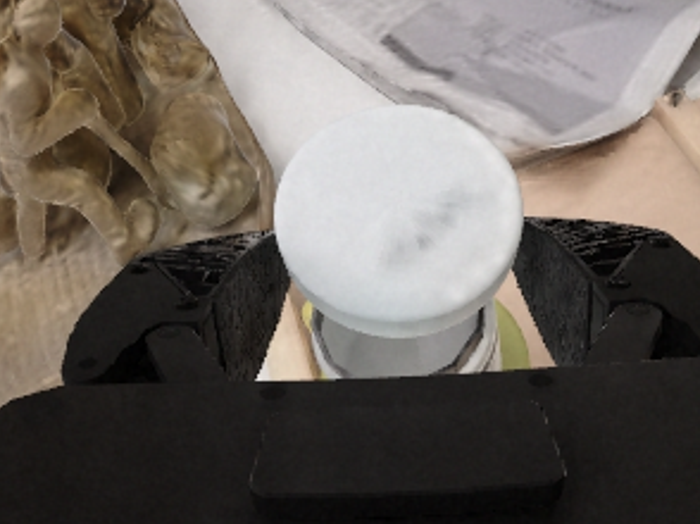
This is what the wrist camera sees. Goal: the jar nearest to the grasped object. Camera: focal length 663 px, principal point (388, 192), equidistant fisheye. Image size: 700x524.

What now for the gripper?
Swing the grasped object's tail end 7° left and 7° to the far side, pivoting on its leading end. Move the grasped object 0.84 cm left. Then push it straight on.

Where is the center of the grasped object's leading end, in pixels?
(399, 223)

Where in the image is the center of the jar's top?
(395, 305)

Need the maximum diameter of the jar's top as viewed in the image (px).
177 px

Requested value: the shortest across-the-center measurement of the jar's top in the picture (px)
155 px

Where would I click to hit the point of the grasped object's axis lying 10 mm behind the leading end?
(398, 203)

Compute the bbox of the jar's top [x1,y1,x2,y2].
[311, 231, 483, 388]

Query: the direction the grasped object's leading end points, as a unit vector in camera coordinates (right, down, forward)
[0.04, 0.51, 0.86]

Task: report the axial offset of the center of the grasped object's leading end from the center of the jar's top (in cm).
3.93 cm

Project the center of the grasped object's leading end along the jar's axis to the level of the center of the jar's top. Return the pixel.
(422, 294)
